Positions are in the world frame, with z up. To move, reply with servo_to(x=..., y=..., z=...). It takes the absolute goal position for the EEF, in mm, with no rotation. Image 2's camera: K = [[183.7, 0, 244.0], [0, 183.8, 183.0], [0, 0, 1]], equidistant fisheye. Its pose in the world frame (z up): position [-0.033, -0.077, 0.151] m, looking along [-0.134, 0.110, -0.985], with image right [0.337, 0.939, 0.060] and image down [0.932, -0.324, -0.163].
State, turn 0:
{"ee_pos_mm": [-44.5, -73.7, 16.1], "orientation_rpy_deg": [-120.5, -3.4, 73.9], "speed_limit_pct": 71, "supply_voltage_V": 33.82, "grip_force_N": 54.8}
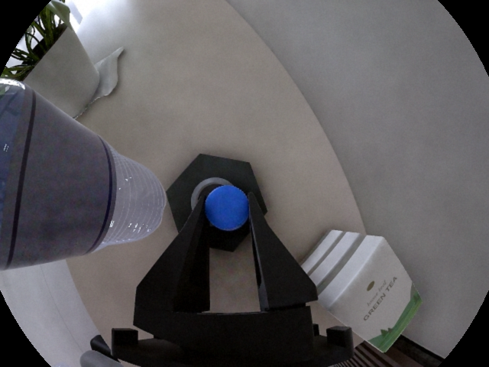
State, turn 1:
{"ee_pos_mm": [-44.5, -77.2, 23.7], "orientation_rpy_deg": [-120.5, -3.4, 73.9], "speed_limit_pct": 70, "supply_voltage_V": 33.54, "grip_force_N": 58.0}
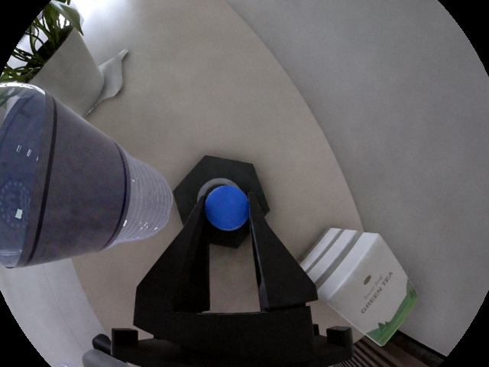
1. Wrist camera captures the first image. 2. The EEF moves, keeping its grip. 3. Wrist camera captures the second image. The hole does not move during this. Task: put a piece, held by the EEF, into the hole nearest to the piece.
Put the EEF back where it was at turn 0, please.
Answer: servo_to(x=-44.5, y=-73.7, z=16.1)
